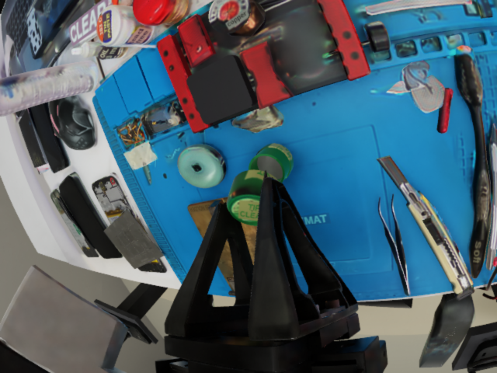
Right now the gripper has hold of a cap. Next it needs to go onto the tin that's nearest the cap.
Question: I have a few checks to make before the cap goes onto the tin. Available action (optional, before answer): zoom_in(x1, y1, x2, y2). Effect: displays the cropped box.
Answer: zoom_in(200, 120, 310, 230)
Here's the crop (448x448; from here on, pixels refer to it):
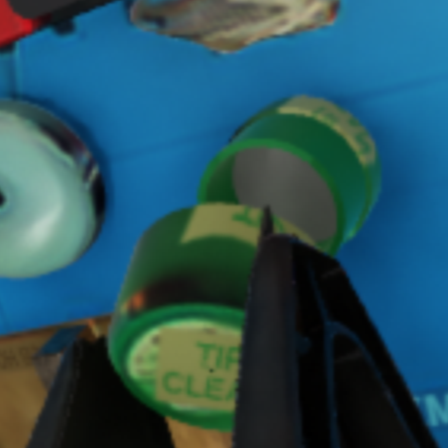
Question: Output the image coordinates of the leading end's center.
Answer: x=232, y=282
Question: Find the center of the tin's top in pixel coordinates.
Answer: x=269, y=212
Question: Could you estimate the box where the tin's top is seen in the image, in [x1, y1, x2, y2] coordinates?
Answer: [197, 137, 345, 282]
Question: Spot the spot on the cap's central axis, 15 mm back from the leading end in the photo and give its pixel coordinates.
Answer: x=214, y=359
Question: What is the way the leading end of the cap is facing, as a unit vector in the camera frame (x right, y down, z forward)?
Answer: [0.18, -0.69, 0.70]
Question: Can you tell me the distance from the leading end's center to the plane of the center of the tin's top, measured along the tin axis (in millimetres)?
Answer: 27 mm
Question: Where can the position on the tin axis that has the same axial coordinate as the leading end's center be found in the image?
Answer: x=209, y=282
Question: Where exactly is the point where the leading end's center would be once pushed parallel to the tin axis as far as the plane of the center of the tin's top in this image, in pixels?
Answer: x=289, y=211
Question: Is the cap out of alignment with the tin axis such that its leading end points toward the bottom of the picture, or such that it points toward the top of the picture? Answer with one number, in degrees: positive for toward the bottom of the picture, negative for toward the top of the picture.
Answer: -16.4
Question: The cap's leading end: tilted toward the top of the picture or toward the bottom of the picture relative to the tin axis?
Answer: up
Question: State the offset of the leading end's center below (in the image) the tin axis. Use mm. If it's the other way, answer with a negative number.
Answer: -1
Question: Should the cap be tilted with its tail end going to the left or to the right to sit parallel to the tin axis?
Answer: left
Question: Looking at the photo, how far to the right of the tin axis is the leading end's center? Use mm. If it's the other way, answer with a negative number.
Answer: 4
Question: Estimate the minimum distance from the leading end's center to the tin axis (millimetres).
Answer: 4 mm
